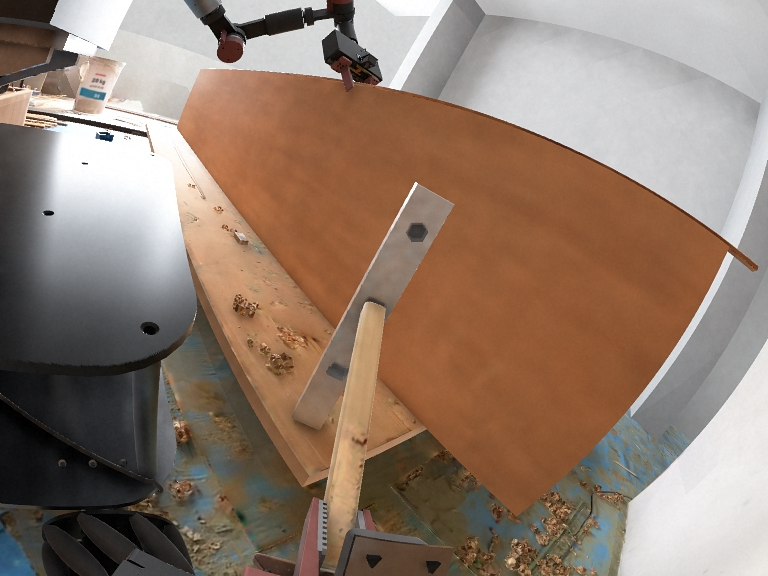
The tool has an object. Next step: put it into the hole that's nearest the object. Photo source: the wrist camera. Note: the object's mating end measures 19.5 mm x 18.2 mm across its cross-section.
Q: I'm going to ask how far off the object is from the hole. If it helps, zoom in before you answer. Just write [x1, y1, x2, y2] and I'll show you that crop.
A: [320, 290, 420, 390]
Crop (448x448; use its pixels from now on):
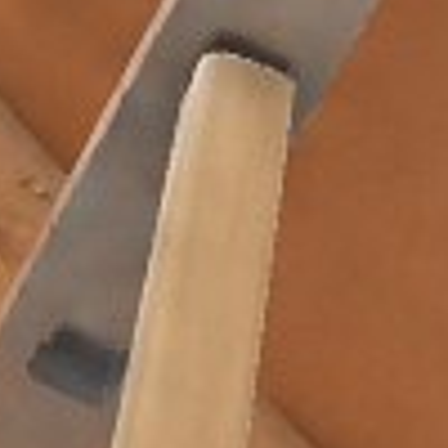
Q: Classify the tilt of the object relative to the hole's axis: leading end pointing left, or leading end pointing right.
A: right
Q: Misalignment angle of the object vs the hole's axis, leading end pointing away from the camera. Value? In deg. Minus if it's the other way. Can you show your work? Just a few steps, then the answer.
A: If it were straight, the object would be seen about 24° from end-on
It's seen about 36° from end-on
Its back end leans 36 - 24 = 12° away from the camera, so its leading end points toward the camera
Answer: -12
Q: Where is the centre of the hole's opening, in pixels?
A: [239, 83]
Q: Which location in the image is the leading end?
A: [238, 89]
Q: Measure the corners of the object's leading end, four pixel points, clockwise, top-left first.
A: [210, 43], [295, 73], [265, 134], [183, 105]
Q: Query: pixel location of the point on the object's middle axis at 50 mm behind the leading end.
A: [210, 258]
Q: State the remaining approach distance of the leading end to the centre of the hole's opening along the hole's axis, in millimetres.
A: 3.7 mm
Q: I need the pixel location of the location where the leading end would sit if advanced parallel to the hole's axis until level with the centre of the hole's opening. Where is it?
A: [239, 82]
